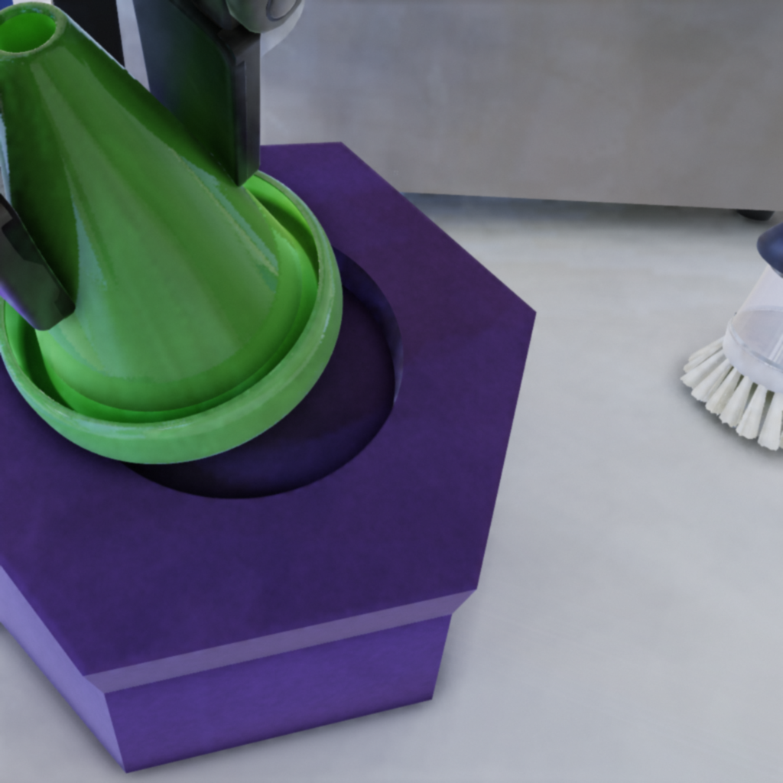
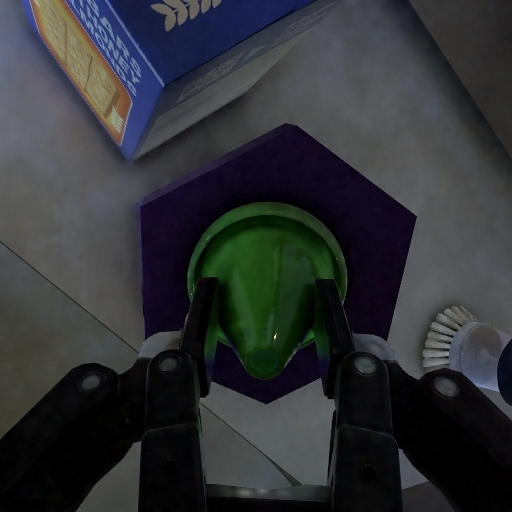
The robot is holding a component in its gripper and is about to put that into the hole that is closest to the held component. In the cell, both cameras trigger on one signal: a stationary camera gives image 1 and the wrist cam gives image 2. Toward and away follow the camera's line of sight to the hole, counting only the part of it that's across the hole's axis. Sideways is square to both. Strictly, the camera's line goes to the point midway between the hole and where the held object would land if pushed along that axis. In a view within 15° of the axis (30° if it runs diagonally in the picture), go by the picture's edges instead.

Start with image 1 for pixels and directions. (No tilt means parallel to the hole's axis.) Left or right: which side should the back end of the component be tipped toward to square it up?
Right
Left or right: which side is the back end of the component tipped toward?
Left
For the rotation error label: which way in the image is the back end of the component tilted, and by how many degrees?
Left, 12°
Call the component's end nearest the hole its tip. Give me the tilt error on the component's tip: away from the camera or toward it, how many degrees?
Away from the camera, 3°
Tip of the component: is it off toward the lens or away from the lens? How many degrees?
Away from the lens, 3°
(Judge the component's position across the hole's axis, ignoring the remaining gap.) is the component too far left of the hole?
yes
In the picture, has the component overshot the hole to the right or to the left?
It has overshot to the left.
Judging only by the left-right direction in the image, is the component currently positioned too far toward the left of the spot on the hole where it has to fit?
Yes
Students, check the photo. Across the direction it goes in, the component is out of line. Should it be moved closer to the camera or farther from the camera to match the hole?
Closer
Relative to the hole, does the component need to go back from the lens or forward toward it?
Forward toward the lens, 2.7 mm.
